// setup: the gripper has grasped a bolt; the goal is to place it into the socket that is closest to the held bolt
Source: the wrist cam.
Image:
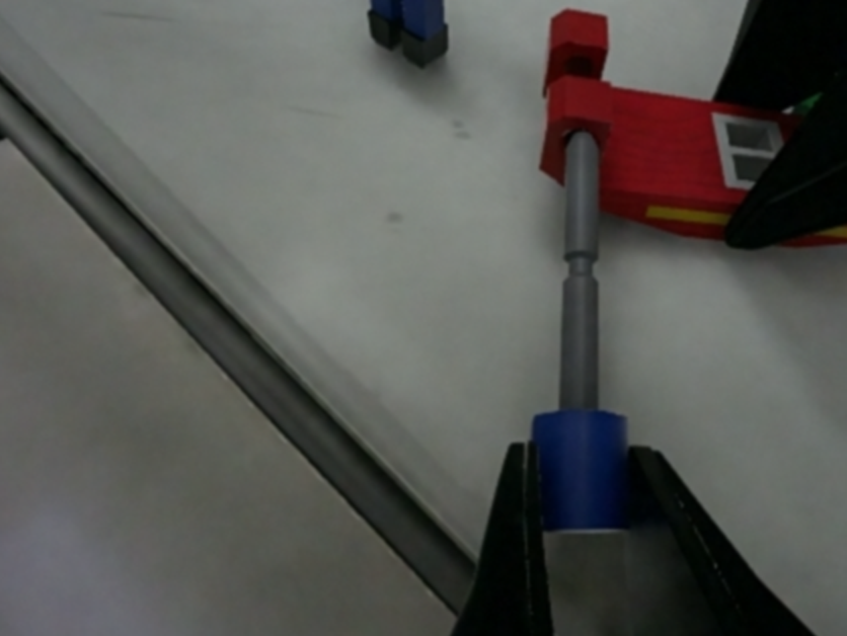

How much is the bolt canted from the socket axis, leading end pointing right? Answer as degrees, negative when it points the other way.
1
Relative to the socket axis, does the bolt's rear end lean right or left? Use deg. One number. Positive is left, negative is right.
1
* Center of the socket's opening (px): (578, 69)
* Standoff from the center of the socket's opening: 30 mm
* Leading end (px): (582, 137)
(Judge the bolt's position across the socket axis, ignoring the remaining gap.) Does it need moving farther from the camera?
Yes.
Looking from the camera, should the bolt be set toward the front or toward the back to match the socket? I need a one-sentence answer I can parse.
It should be set toward the back.
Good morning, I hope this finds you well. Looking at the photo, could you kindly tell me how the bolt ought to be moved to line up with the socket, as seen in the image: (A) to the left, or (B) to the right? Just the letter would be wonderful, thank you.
A
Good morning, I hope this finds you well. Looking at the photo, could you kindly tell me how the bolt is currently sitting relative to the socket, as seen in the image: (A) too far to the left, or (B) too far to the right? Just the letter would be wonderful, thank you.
B
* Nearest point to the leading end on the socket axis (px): (579, 146)
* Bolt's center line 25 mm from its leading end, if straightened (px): (583, 217)
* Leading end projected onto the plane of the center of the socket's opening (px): (581, 59)
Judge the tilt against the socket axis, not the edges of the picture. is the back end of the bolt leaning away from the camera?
yes
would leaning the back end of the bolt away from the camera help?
no
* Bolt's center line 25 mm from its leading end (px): (581, 222)
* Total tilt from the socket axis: 5°
